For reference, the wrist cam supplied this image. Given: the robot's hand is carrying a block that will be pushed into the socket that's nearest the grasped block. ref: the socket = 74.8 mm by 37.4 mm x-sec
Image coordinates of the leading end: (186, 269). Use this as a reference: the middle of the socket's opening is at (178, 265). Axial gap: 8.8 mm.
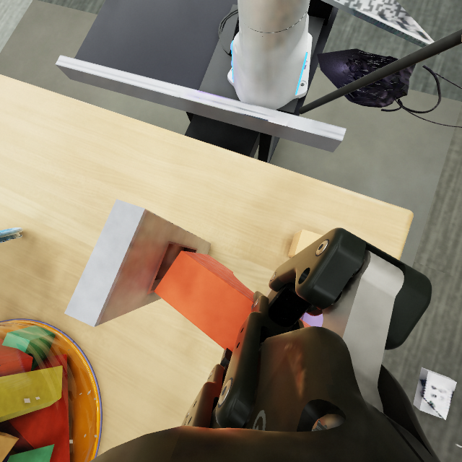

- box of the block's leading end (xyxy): [153, 250, 208, 291]

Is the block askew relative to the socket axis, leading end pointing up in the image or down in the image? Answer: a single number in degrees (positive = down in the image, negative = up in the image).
-15

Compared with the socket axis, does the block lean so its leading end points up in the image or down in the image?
up

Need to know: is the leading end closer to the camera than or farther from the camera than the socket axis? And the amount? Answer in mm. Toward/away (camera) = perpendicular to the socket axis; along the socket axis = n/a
Hard to tell from this view: somewhere between 7.0 mm closer and 5.0 mm farther. I'd look again from closer, or from another side.
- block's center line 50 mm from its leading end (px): (230, 301)
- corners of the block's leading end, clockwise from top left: (181, 250), (208, 254), (190, 281), (153, 291)
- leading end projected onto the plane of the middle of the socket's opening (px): (178, 265)
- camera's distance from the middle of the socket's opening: 18.1 cm

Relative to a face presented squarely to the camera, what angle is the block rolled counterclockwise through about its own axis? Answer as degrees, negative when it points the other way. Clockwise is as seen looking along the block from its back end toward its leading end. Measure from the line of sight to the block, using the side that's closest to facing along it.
14
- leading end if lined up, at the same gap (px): (186, 269)
